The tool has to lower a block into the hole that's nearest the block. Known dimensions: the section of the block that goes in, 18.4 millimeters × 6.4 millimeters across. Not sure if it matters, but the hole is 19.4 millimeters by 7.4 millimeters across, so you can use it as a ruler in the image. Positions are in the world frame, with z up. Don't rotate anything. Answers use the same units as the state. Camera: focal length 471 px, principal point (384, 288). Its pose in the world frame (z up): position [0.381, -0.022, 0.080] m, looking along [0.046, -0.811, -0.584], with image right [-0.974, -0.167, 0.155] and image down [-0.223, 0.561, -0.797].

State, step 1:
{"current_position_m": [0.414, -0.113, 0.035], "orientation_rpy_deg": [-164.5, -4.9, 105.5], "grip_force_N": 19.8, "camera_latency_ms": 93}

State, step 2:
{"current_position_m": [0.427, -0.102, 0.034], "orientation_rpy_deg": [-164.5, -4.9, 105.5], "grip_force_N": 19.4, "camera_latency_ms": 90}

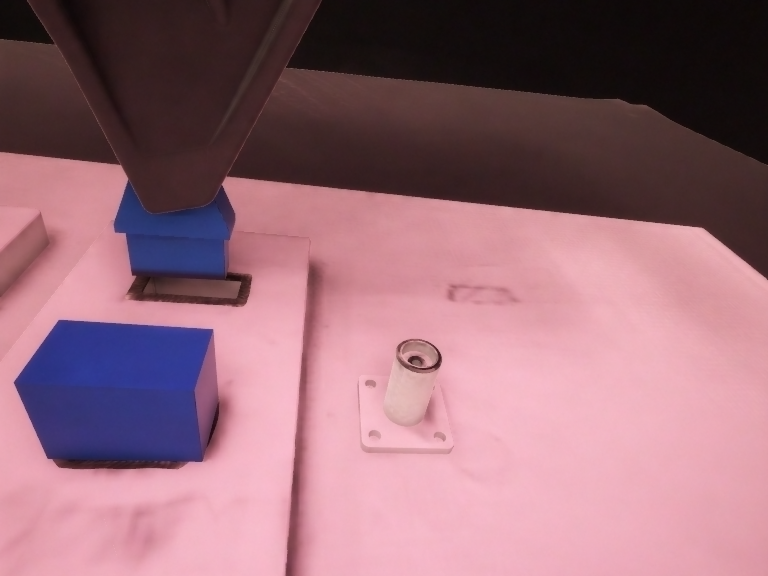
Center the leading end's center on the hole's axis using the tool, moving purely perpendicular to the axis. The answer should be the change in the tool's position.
[-0.003, 0.001, 0.000]
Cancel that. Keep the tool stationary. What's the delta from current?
[0.000, 0.000, 0.000]
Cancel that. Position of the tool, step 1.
[0.414, -0.113, 0.035]
